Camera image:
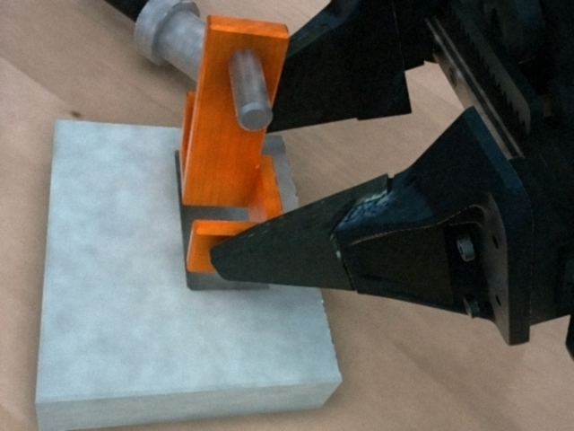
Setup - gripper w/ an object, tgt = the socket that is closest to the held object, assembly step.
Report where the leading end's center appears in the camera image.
(223, 207)
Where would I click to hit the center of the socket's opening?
(224, 215)
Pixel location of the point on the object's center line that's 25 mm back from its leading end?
(236, 146)
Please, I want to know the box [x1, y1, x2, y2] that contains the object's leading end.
[179, 150, 271, 274]
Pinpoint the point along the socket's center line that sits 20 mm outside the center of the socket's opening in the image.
(237, 173)
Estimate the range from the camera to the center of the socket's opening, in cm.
19.0 cm
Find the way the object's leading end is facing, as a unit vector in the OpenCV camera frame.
[-0.22, 0.67, 0.70]
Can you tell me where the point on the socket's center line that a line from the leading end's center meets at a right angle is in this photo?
(228, 205)
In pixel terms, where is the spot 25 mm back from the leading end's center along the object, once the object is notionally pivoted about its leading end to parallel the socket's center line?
(239, 151)
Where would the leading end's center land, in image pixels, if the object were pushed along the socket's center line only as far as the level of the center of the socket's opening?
(220, 217)
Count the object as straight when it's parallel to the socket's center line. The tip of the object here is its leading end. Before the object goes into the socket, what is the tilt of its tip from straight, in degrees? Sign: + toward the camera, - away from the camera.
+4°
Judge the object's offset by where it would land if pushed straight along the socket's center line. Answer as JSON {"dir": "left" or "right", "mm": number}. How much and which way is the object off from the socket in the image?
{"dir": "left", "mm": 1.2}
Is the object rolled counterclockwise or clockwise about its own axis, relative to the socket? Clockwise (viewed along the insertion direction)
Clockwise
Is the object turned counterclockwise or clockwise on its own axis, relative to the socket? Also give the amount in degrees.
2° clockwise
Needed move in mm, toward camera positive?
-1.6 mm
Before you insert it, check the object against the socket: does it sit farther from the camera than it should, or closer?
Closer
